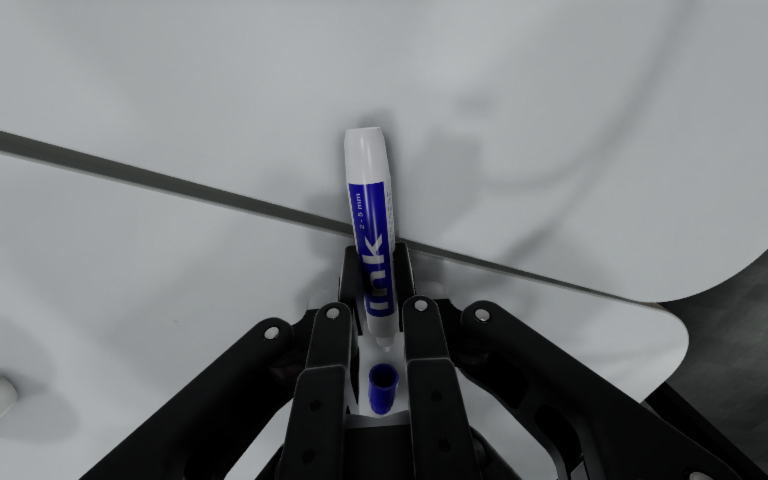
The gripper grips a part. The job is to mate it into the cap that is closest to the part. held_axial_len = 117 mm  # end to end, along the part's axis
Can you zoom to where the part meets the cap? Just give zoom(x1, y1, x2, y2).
zoom(310, 270, 450, 410)
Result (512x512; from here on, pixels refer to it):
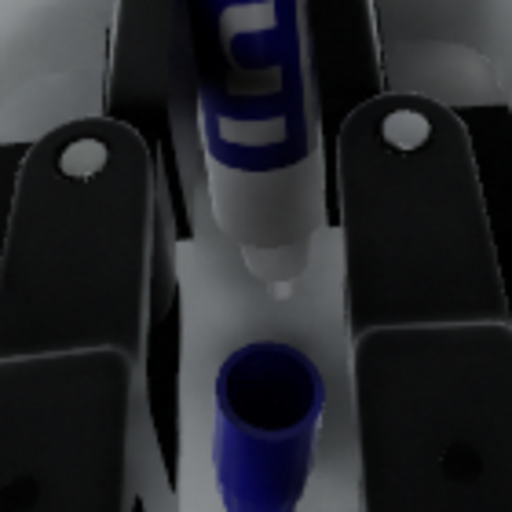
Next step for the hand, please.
Swing the part's tail end 9° to the right and 3° further from the camera, pivoting on its leading end. Then push it straight in.
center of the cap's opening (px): (270, 388)
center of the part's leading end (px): (281, 288)
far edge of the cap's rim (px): (274, 350)
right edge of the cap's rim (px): (314, 395)
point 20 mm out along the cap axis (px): (279, 303)
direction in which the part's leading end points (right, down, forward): [0.08, 0.89, 0.45]
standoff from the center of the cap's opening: 23.7 mm
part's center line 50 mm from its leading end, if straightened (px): (311, 19)
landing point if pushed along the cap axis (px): (269, 390)
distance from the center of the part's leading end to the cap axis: 0.3 mm
